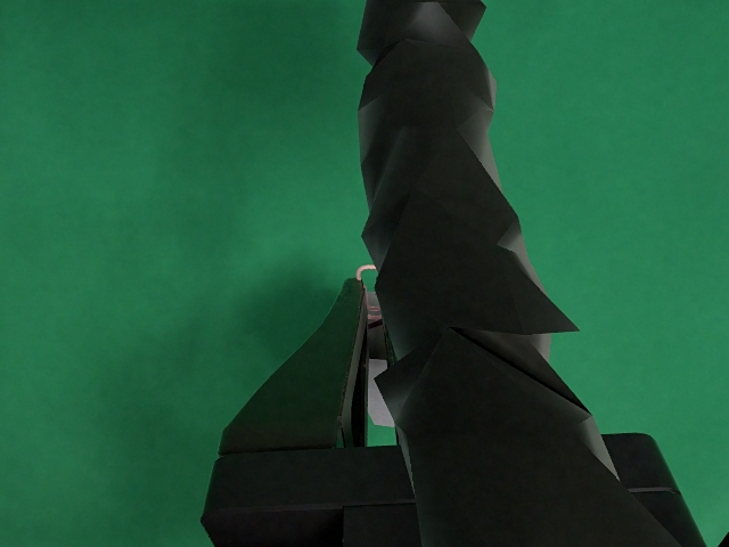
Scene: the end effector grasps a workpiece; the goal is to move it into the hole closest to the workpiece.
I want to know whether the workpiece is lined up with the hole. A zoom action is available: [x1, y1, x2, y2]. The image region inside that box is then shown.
[320, 230, 440, 350]
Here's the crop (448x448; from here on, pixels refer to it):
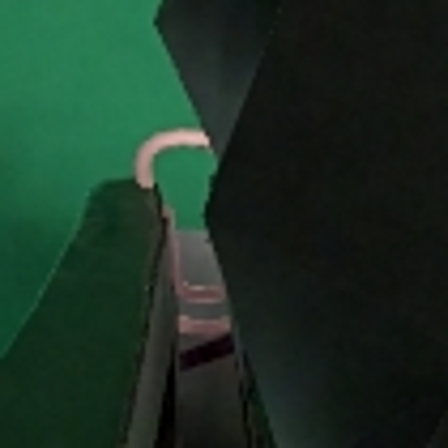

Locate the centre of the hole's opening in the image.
[216, 349]

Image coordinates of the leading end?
[210, 331]

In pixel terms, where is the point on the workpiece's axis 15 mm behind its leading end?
[200, 233]

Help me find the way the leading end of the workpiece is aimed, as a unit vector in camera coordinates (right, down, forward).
[0.07, 0.58, 0.81]

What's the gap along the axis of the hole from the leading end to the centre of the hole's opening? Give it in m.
0.0006 m

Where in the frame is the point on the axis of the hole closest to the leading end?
[214, 344]

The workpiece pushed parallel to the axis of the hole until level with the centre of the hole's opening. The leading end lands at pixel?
[212, 336]

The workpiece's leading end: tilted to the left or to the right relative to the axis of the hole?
left

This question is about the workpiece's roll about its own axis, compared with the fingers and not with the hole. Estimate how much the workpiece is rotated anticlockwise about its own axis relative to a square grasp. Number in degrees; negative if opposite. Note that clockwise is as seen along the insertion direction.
-1.0

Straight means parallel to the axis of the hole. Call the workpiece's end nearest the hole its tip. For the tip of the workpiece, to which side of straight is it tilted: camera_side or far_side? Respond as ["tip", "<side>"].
["tip", "far_side"]

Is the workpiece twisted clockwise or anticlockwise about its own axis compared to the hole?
clockwise

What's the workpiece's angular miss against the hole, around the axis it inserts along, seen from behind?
13.6 degrees clockwise

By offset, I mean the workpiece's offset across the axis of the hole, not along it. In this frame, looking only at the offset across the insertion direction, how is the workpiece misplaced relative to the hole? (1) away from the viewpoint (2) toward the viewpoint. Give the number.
1
